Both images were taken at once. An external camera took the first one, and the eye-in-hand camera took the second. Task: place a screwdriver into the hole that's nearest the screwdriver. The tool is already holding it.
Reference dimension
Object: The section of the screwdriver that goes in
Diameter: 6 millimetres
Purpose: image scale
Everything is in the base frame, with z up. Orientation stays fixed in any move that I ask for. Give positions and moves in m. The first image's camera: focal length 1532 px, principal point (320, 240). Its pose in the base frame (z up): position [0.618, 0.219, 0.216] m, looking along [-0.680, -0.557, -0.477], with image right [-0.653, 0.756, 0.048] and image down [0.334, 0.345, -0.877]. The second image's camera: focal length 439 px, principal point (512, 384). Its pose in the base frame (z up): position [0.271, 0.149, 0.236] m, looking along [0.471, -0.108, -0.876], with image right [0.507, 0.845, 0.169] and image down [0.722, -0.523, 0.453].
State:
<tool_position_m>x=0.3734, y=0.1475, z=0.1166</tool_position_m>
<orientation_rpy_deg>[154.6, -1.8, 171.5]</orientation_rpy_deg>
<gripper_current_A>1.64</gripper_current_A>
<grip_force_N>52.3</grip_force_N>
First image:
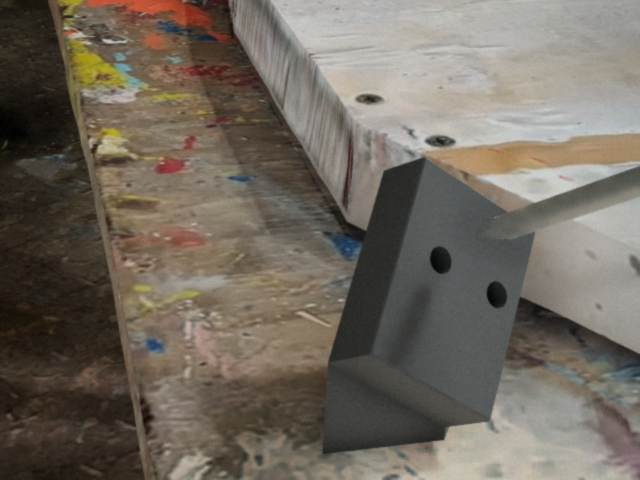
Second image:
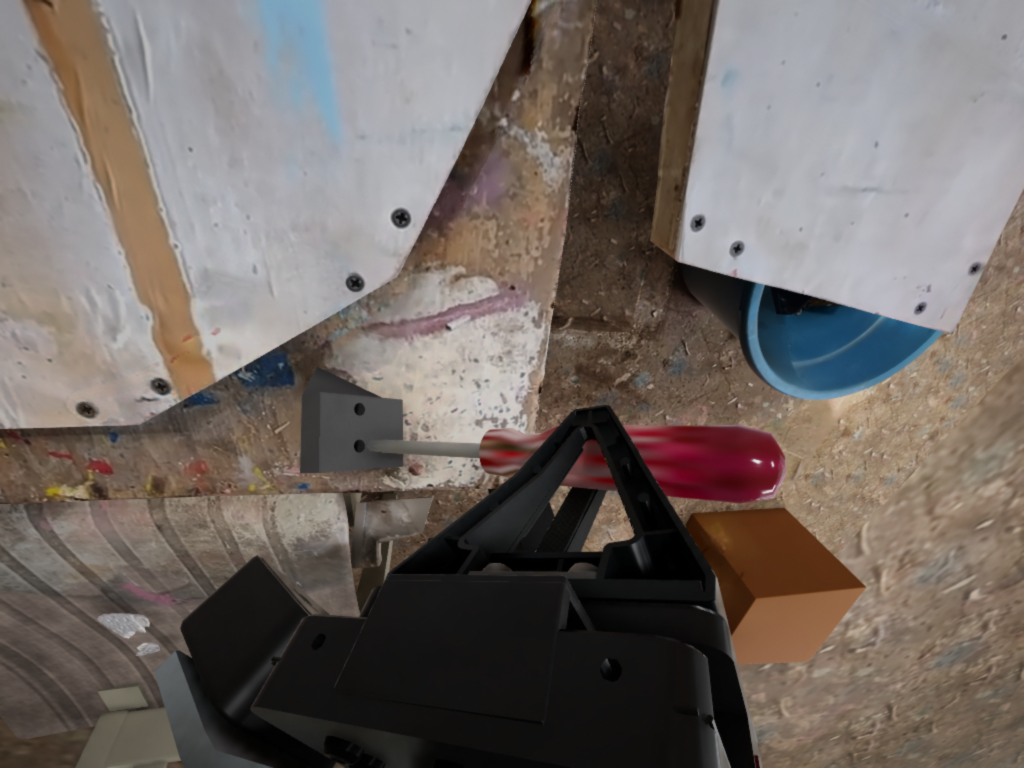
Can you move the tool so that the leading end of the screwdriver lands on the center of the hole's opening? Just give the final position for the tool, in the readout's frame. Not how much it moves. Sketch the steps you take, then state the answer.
Now at x=0.3734, y=0.1475, z=0.1166
Move by x=0.0019, y=-0.0082, z=-0.0088
x: 0.3734 + 0.0019 = 0.3753
y: 0.1475 - 0.0082 = 0.1393
z: 0.1166 - 0.0088 = 0.1078
Answer: x=0.3753, y=0.1393, z=0.1078
